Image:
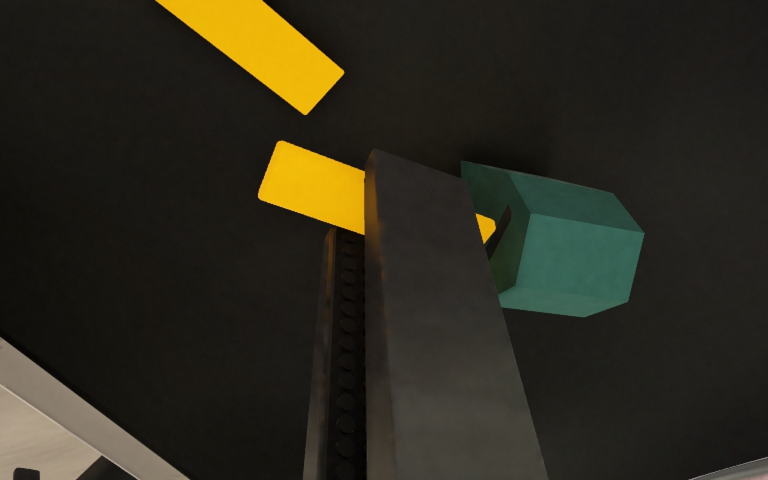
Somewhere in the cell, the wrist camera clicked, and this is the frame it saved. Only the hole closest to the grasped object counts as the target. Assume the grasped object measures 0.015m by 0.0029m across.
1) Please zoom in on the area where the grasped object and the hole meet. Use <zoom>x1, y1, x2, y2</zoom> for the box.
<zoom>240, 110, 540, 410</zoom>
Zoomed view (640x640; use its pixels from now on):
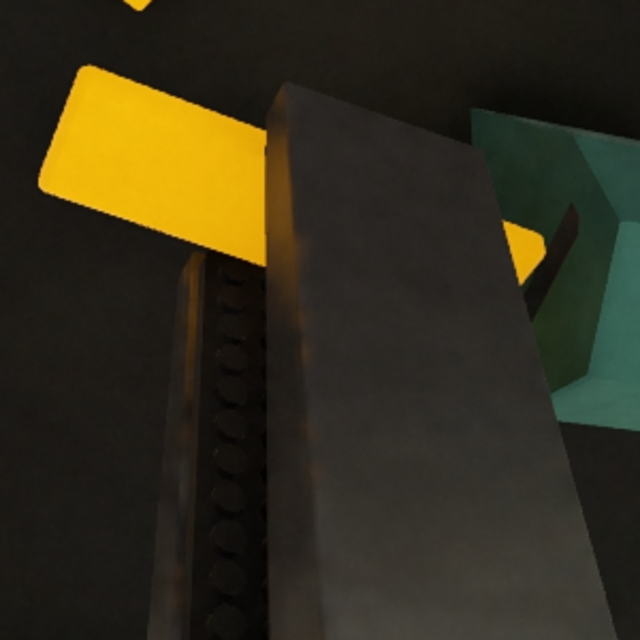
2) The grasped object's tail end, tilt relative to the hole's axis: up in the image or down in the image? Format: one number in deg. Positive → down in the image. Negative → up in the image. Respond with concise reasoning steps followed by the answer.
Leading end at [511, 292]
50 mm back along its center line: [66, 134]
If it were straight, that would be at [45, 221]
The difference has a component of 88.9 px up in the image
At about 10.31 px/mm, that's 88.9 / 10.31 = 8.6 mm
Its tail end leans asin(8.6 / 50) = 10° that way, so its leading end points down in the image
Answer: -10
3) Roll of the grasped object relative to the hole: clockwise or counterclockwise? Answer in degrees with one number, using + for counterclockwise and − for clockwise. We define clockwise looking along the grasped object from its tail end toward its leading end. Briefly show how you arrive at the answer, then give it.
Across its leading end, its midline runs from [476, 335] to [549, 246]
Matched to the hole, that would run from [477, 340] to [547, 241]
So it's rolled about 7° clockwise
Answer: -7
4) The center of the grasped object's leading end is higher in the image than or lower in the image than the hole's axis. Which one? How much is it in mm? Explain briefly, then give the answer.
Leading end at [511, 292], hole at [544, 276]
Gap along the axis ≈ 3.5 mm
Pushed straight in, it lands at [540, 297]
Its miss has a component of 20.6 px down in the image
Scale that way ≈ 9.14 px/mm
Offset = 20.6 / 9.14 = 2.3 mm
Answer: 2.3 mm lower
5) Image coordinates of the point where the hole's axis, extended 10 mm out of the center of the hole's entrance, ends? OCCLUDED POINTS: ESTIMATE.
[460, 263]
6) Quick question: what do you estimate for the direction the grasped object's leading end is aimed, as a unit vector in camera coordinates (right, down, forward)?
[0.91, 0.31, 0.28]
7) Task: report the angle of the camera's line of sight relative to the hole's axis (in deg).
63
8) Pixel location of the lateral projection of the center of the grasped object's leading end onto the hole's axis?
[515, 272]
